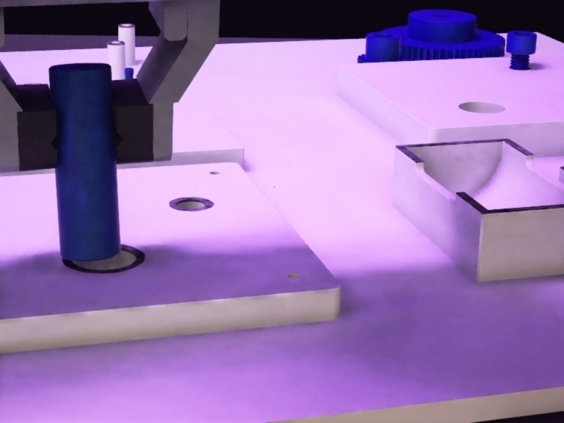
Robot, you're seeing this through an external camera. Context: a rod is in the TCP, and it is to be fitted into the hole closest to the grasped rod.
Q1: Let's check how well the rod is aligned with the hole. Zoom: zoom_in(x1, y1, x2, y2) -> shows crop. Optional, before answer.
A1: zoom_in(0, 10, 300, 310)
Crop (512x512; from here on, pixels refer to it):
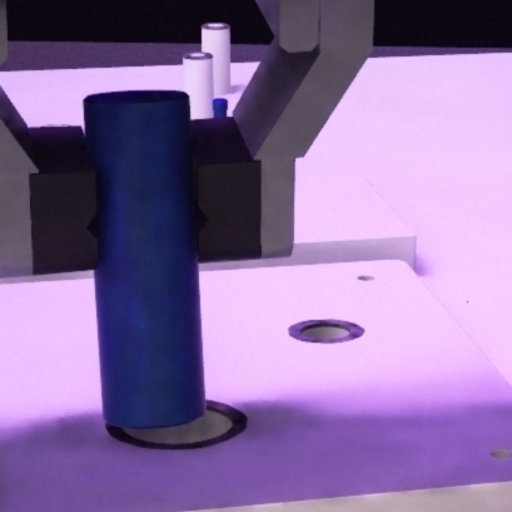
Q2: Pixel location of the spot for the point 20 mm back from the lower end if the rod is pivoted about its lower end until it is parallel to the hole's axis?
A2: (151, 291)
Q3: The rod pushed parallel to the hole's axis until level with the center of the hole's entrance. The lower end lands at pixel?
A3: (155, 435)
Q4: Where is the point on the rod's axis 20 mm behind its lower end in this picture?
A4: (147, 287)
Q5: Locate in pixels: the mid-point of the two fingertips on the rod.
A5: (141, 258)
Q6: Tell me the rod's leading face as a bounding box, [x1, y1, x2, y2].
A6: [103, 404, 206, 429]
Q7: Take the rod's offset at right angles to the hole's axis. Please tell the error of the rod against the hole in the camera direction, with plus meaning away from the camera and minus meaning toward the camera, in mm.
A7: -4.9 mm
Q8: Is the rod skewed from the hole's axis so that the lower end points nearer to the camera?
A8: yes
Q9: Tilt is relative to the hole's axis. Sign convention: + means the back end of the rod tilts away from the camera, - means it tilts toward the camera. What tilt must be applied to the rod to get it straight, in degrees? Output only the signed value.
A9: -7.3
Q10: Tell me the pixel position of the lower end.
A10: (154, 416)
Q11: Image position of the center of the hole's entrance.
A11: (177, 423)
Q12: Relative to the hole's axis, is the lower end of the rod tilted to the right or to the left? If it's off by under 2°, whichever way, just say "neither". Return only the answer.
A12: neither
